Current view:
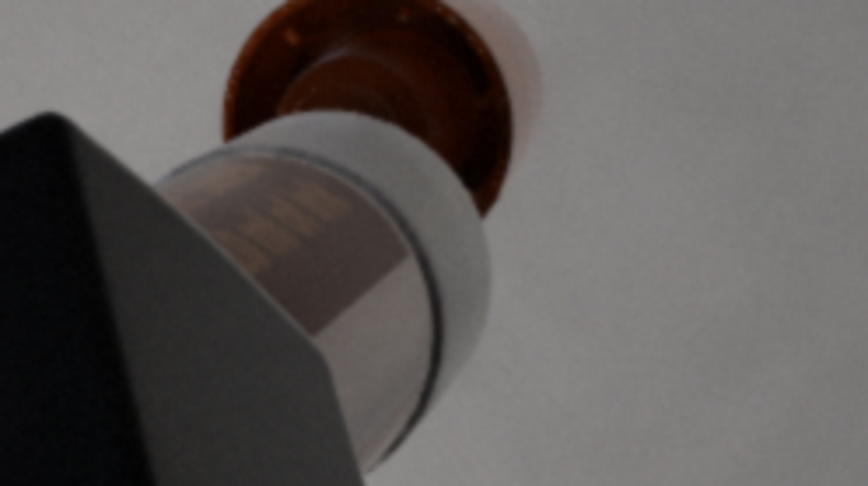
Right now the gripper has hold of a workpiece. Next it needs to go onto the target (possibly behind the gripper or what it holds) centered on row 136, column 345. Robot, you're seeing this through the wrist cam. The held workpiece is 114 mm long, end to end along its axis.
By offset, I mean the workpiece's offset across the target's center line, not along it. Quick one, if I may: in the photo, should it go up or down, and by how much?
Up, 6 mm
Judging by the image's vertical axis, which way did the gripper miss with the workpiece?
Down
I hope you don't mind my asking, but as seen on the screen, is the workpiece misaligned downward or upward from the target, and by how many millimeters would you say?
Downward, 6 mm
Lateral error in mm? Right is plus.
2 mm
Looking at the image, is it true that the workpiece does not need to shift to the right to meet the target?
Yes
